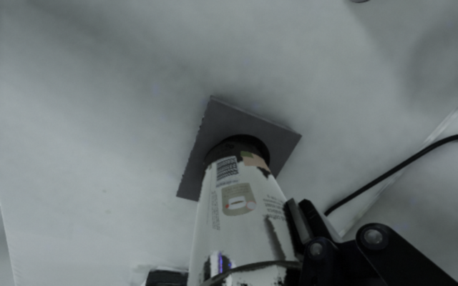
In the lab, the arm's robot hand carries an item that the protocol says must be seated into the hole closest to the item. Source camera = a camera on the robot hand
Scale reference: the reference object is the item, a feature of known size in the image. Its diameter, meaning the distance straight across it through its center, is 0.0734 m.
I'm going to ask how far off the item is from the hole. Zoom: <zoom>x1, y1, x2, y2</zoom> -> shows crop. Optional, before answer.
<zoom>110, 66, 330, 286</zoom>
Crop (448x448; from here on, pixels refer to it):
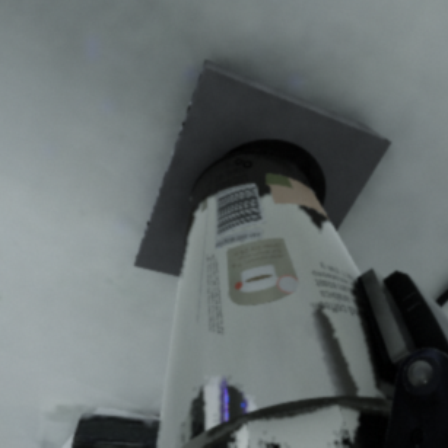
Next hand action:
Shift the item 9 mm right and 3 mm to the near side. Then push it straight in.
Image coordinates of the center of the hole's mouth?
(265, 197)
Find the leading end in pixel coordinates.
(251, 206)
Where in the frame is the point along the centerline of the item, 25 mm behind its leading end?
(256, 232)
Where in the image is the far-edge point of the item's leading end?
(263, 252)
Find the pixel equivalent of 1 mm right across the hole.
1.7
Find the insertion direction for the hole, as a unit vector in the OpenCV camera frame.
[-0.09, -0.40, 0.91]
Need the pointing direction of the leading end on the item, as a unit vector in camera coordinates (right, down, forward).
[-0.08, -0.40, 0.91]
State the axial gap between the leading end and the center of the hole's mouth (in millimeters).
2
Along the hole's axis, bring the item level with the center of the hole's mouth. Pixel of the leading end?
(250, 205)
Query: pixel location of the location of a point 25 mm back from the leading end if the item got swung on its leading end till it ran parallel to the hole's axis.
(256, 232)
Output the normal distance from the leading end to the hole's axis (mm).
10
